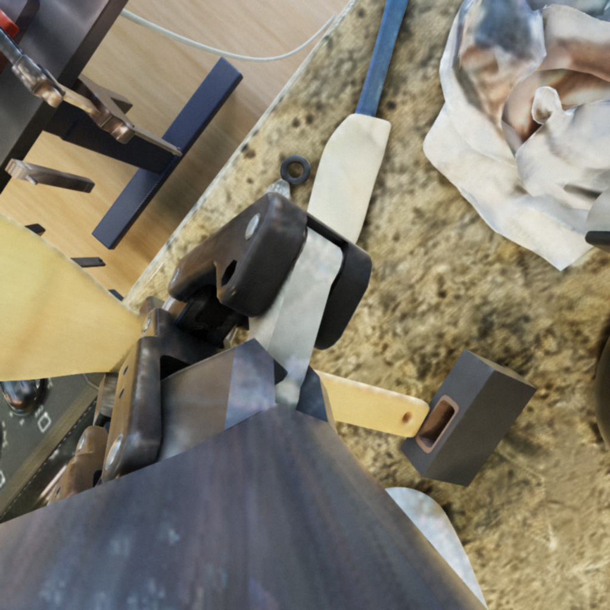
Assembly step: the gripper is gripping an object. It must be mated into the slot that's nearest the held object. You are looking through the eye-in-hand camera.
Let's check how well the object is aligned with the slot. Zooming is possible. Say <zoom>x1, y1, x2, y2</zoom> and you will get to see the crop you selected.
<zoom>280, 310, 490, 520</zoom>
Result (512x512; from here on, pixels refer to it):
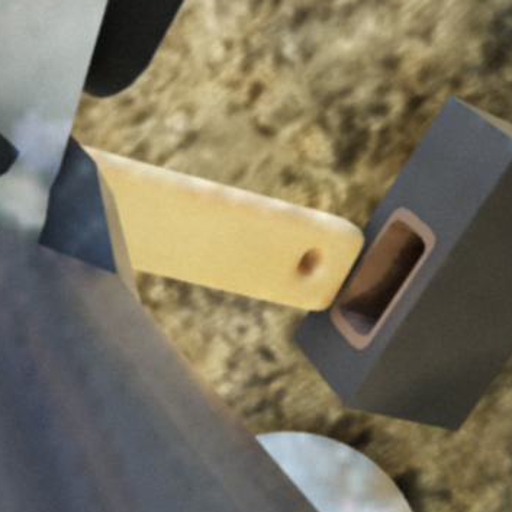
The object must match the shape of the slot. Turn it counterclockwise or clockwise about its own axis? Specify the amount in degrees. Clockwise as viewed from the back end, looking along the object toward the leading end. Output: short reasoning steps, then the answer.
Across its leading end, its midline runs from [320, 303] to [359, 231]
Matched to the slot, that would run from [317, 300] to [362, 233]
So it's rolled about 6° counterclockwise
Final answer: 6° clockwise
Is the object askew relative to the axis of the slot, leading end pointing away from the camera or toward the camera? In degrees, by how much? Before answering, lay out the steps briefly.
If it were straight, the object would be seen about 42° from end-on
It's seen about 35° from end-on
Its back end leans 42 - 35 = 7° toward the camera, so its leading end points away from the camera
Final answer: 7° away
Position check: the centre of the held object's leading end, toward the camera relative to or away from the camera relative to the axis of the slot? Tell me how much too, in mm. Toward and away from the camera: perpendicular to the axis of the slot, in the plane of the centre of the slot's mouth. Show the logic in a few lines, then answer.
Leading end at [339, 267], slot at [380, 277]
Gap along the axis ≈ 2.1 mm
Pushed straight in, it lands at [344, 268]
Its miss has a component of 36.9 px away from the camera
Scale that way ≈ 2.91 px/mm
Offset = 36.9 / 2.91 = 12.7 mm
Final answer: 12.7 mm away
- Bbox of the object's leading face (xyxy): [313, 226, 367, 307]
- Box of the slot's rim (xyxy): [334, 214, 429, 341]
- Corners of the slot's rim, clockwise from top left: [396, 214], [429, 244], [364, 341], [334, 308]
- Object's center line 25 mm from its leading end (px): [285, 253]
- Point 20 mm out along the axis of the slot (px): [330, 262]
